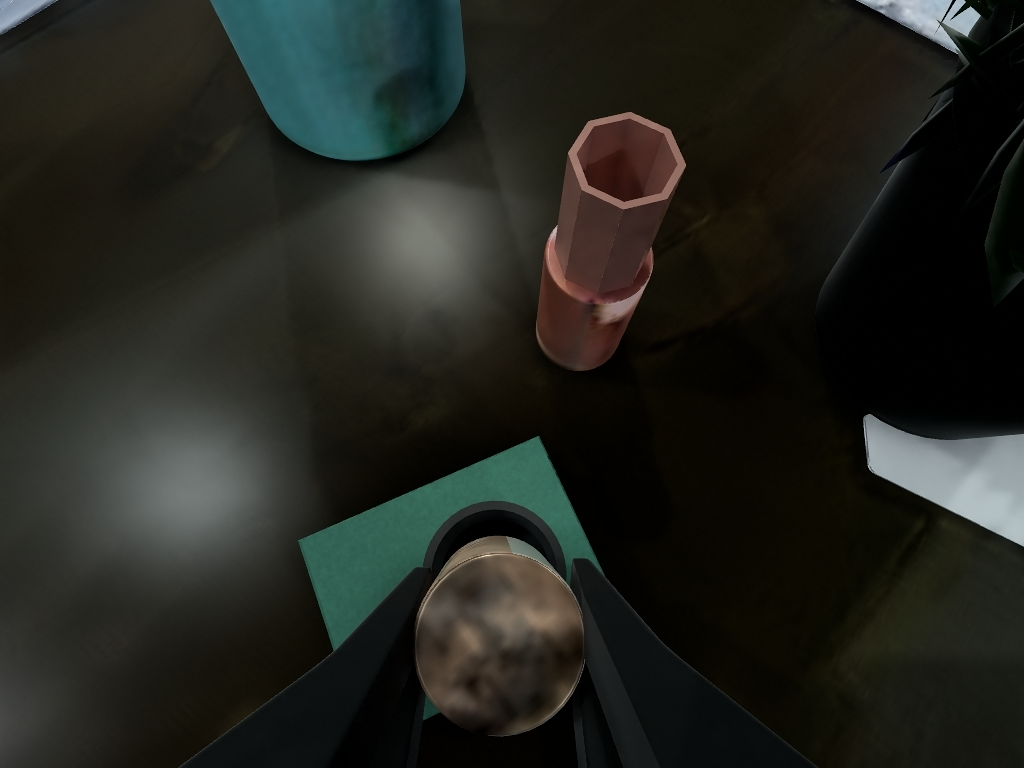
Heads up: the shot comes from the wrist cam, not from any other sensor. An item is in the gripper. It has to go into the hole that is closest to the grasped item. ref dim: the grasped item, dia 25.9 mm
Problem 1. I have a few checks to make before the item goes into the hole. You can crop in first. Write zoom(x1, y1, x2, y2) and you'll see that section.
zoom(340, 458, 650, 768)
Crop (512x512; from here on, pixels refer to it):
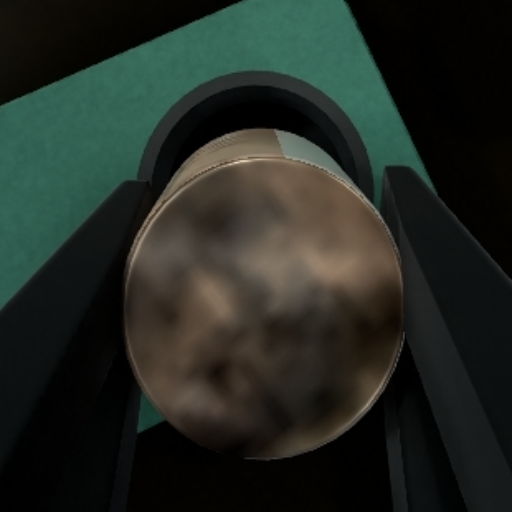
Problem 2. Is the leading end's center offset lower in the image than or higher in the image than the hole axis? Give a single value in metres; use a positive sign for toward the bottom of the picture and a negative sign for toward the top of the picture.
+0.005
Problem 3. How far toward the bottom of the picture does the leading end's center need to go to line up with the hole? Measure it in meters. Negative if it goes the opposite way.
-0.005
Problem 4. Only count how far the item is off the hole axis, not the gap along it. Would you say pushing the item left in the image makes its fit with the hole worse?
No
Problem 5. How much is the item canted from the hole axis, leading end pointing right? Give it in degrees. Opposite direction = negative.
-1.5
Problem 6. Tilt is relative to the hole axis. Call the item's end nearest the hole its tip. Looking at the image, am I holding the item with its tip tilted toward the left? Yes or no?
Yes
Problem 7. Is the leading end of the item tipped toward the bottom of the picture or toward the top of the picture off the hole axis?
up
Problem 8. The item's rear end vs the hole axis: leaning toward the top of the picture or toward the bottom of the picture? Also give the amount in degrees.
down, 7.9°
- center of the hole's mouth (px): [255, 191]
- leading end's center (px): [259, 234]
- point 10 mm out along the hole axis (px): [253, 189]
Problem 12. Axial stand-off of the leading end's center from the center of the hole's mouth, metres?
Hard to tell when looking along the axis: probably 0.000 to 0.009 m. A side view would settle it.
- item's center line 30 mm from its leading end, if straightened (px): [255, 243]
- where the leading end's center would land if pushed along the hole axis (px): [260, 234]
